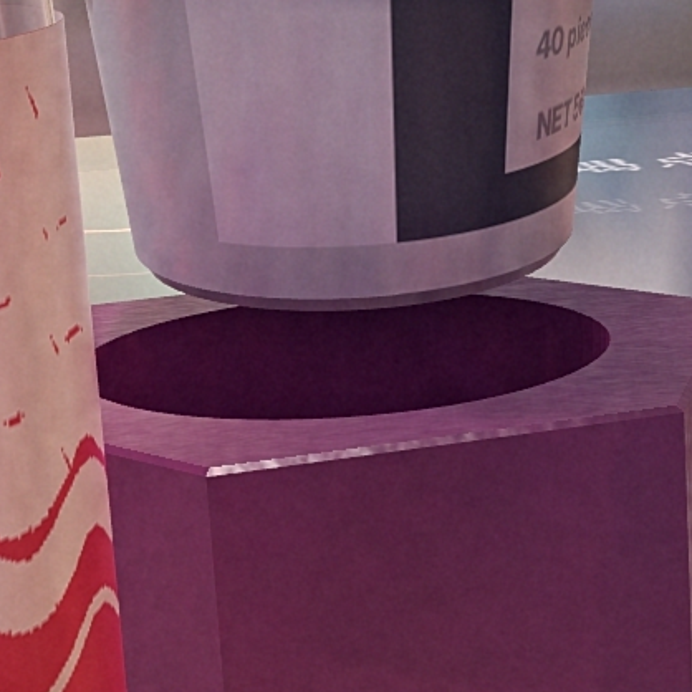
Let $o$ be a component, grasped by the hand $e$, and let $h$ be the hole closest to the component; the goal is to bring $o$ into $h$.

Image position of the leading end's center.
[354, 247]

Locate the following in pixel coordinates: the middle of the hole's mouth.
[342, 349]

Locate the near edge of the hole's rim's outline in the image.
[346, 417]

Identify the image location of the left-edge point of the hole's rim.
[76, 366]

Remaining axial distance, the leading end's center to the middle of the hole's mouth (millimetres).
9.7 mm

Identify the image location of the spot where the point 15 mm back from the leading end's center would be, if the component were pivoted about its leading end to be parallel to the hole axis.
[346, 121]

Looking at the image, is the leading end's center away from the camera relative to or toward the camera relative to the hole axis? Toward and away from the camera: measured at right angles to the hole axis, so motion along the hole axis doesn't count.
away

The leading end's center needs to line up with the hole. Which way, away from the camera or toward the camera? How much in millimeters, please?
11.4 mm toward

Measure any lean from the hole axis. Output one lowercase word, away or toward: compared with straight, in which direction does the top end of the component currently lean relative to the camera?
toward

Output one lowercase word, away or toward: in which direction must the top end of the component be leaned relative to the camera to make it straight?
away

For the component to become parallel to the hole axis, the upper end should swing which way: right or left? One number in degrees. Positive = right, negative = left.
-1
